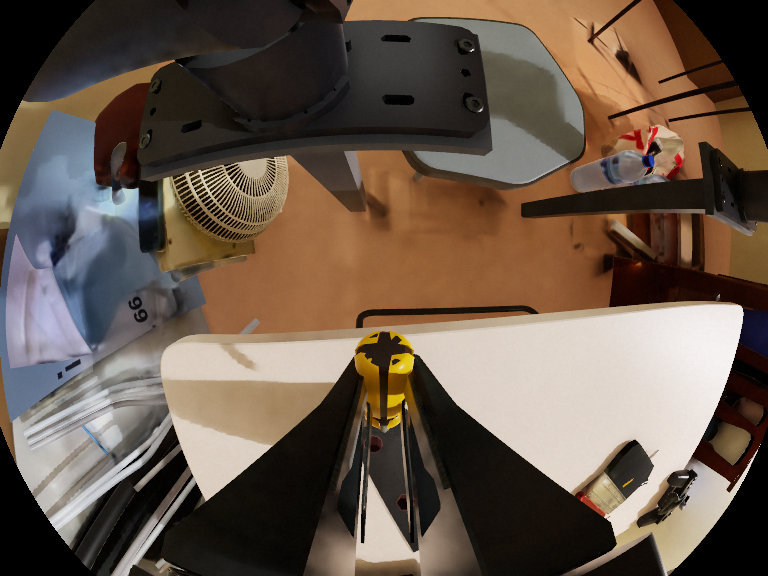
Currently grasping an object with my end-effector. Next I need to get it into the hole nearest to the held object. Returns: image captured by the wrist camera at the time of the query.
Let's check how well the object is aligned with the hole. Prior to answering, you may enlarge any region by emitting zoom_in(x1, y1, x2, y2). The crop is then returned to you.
zoom_in(330, 370, 430, 470)
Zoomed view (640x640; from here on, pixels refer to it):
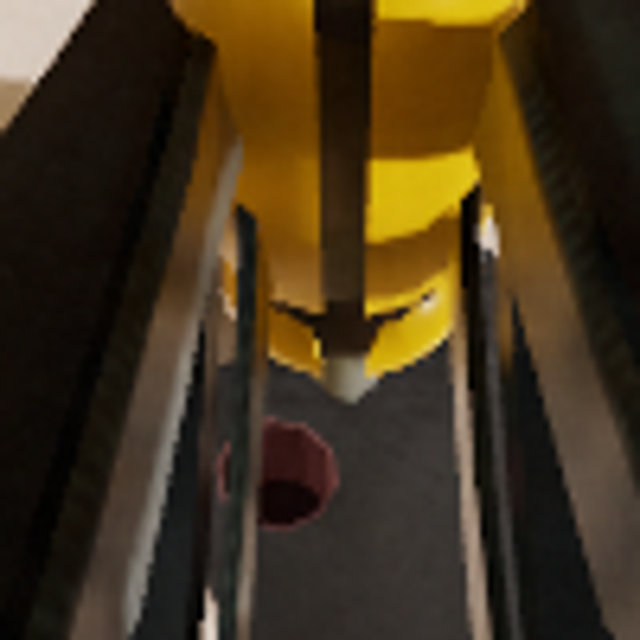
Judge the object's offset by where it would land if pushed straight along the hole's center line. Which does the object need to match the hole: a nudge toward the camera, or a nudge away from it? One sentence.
It needs a nudge toward the camera.
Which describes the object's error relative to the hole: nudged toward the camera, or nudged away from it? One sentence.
It's nudged away from the camera.
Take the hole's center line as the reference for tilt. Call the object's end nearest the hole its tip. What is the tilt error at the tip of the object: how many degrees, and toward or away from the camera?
2° away from the camera
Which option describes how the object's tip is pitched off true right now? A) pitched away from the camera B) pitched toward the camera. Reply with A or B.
A
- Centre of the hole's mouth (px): [276, 474]
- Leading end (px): [346, 381]
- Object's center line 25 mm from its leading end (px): [344, 264]
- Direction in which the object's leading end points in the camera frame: [0.00, 0.73, 0.68]
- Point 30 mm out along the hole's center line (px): [262, 341]
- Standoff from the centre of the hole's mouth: 7.4 mm
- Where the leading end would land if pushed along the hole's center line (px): [346, 412]
